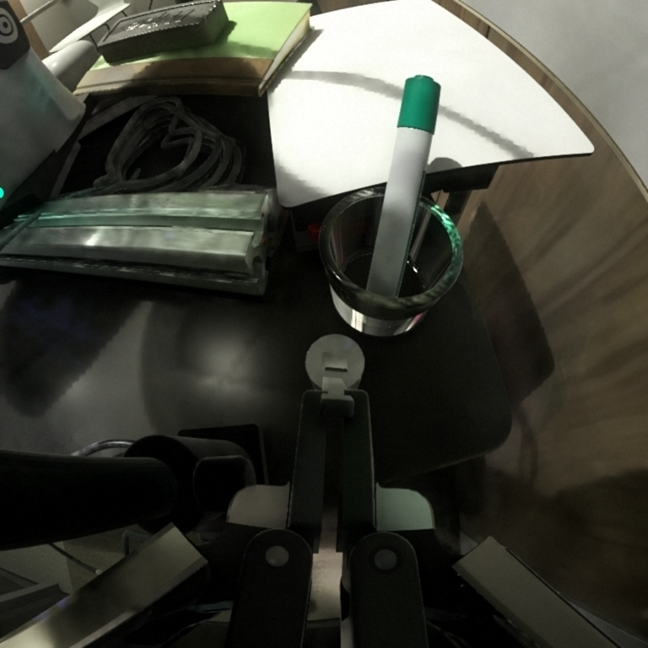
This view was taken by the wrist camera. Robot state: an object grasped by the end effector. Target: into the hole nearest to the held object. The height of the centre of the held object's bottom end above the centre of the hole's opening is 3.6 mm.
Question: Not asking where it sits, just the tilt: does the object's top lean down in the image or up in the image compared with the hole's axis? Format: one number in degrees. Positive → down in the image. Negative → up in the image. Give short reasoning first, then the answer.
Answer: Leading end at (332, 382)
50 mm back along its center line: (336, 403)
If it were straight, that would be at (327, 346)
The difference has a component of 55.3 px down in the image
At about 3.93 px/mm, that's 55.3 / 3.93 = 14.1 mm
Its top leans asin(14.1 / 50) = 16° that way, so its leading end points up in the image
Answer: 16

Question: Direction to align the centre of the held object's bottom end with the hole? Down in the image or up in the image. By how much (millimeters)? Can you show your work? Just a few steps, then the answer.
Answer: Leading end at (332, 382), hole at (334, 361)
Gap along the axis ≈ 3.6 mm
Pushed straight in, it lands at (332, 384)
Its miss has a component of 22.4 px down in the image
Scale that way ≈ 2.37 px/mm
Offset = 22.4 / 2.37 = 9.5 mm
Answer: up, 9.5 mm

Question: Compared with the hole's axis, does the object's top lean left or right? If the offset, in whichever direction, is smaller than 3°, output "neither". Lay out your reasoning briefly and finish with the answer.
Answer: Leading end at (332, 382)
50 mm back along its center line: (336, 403)
If it were straight, that would be at (327, 346)
The difference has a component of 8.1 px right
At about 4.03 px/mm, that's 8.1 / 4.03 = 2.0 mm
Its top leans asin(2.0 / 50) = 2° that way, so its leading end points left
Answer: neither
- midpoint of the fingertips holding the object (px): (334, 414)
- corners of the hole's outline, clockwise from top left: (322, 351), (349, 353), (347, 372), (320, 370)
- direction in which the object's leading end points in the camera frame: [0.00, 0.08, 1.00]
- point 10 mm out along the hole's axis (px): (334, 355)
